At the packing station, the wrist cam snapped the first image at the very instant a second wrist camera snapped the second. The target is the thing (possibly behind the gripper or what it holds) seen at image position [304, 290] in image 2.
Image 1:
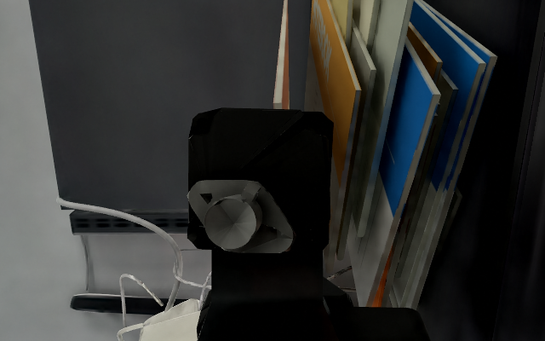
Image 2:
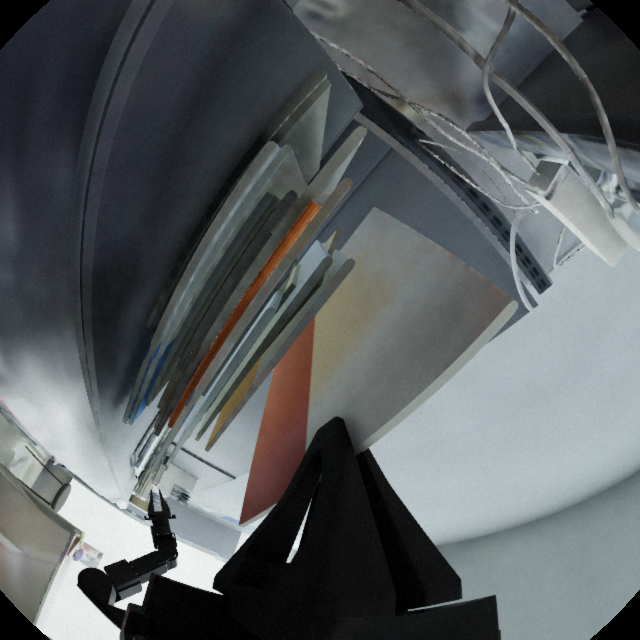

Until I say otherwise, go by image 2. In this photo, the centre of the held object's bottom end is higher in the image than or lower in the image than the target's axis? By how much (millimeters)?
7.7 mm lower
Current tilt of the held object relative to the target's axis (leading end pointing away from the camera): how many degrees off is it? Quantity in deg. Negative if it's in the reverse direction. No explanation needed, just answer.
-2
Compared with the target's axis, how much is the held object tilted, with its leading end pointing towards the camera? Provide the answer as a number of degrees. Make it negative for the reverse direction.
2
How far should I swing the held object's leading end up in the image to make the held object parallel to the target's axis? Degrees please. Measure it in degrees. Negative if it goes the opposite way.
3
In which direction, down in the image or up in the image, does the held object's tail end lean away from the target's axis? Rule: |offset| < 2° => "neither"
up
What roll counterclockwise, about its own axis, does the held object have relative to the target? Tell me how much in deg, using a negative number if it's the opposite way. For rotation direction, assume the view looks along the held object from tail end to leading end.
10
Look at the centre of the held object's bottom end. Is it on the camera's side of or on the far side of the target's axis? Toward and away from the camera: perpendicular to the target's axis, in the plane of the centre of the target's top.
camera's side
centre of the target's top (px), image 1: [315, 135]
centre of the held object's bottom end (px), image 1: [288, 152]
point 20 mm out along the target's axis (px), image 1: [290, 135]
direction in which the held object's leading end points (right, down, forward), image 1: [1.00, -0.01, -0.05]
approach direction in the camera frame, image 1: [1.00, -0.01, 0.01]
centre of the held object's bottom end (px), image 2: [326, 319]
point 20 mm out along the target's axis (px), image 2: [324, 305]
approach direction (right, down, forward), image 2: [-0.80, -0.56, -0.21]
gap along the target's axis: 22.8 mm
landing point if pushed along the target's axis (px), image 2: [301, 301]
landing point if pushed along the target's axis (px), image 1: [319, 152]
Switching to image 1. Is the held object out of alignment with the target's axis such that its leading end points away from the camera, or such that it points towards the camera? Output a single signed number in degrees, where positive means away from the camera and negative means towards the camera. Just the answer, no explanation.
-4
